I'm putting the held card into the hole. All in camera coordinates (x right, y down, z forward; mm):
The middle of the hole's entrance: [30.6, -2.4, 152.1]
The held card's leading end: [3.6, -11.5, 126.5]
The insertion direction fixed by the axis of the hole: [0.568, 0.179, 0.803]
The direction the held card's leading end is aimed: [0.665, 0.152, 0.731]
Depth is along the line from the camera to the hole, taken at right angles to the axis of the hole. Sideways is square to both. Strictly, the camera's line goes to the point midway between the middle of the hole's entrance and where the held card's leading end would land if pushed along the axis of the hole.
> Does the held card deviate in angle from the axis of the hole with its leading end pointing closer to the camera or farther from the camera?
Closer
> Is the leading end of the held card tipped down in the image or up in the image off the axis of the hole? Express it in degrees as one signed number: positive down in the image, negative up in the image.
-4
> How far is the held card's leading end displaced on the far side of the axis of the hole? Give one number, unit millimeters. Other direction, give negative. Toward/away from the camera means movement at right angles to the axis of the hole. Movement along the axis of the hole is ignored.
8
